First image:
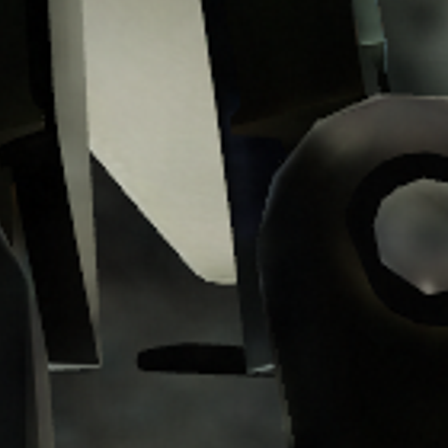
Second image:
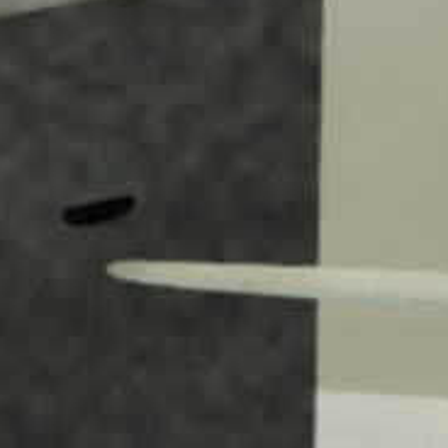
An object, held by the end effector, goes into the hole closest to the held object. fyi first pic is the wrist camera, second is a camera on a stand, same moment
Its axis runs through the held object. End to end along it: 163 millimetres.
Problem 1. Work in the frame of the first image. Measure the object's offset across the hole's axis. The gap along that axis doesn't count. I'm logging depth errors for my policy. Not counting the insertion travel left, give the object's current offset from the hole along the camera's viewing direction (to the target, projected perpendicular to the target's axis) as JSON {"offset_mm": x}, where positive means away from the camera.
{"offset_mm": 5.4}
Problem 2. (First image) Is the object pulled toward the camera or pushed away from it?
pushed
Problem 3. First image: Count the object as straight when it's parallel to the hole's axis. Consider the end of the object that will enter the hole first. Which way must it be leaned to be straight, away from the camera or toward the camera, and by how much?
Toward the camera, 4°
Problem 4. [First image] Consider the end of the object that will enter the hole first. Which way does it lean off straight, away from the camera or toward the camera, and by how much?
Away from the camera, 4°
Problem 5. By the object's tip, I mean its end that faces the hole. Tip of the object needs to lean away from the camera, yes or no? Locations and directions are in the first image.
No
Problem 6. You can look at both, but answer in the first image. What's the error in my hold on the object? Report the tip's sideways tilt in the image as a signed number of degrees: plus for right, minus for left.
10°
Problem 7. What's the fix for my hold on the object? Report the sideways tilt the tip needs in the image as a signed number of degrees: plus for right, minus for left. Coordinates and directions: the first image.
-10°
